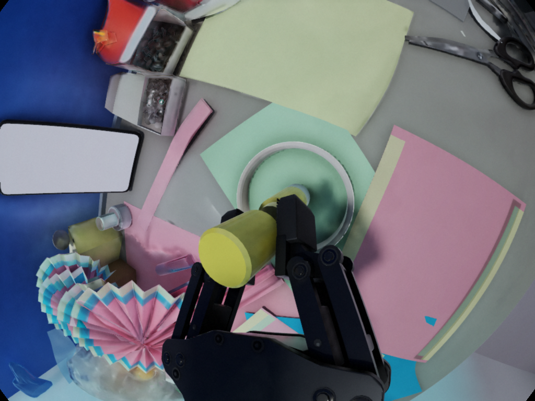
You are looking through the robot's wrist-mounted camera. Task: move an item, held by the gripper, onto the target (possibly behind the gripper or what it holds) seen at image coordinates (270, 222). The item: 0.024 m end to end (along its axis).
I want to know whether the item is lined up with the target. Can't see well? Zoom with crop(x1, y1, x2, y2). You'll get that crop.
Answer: crop(190, 180, 300, 290)
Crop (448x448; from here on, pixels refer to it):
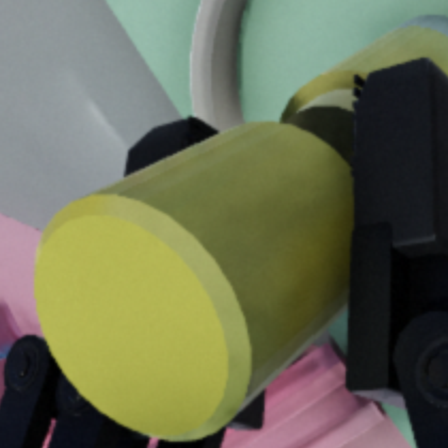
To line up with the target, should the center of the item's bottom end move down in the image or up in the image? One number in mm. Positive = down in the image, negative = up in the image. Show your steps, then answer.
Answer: Leading end at (277, 225), target at (329, 172)
Gap along the axis ≈ 21.9 mm
Pushed straight on, it lands at (342, 162)
Its miss has a component of 11.4 px up in the image
Scale that way ≈ 8.1 px/mm
Offset = 11.4 / 8.1 = 1.4 mm
=> 1.4
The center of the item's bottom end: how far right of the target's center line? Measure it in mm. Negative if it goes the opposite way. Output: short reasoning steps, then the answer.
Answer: Leading end at (277, 225), target at (329, 172)
Gap along the axis ≈ 21.9 mm
Pushed straight on, it lands at (342, 162)
Its miss has a component of 13.2 px right
Scale that way ≈ 8.17 px/mm
Offset = 13.2 / 8.17 = 1.6 mm
=> 1.6
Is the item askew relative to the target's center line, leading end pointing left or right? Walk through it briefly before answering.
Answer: Leading end at (277, 225)
20 mm back along its center line: (154, 309)
If it were straight, that would be at (187, 313)
The difference has a component of 34.7 px left
At about 11.69 px/mm, that's 34.7 / 11.69 = 3.0 mm
Its rear end leans asin(3.0 / 20) = 9° that way, so its leading end points right
=> Right
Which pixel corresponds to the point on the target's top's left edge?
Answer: (264, 165)
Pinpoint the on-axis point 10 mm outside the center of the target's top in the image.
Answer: (302, 198)
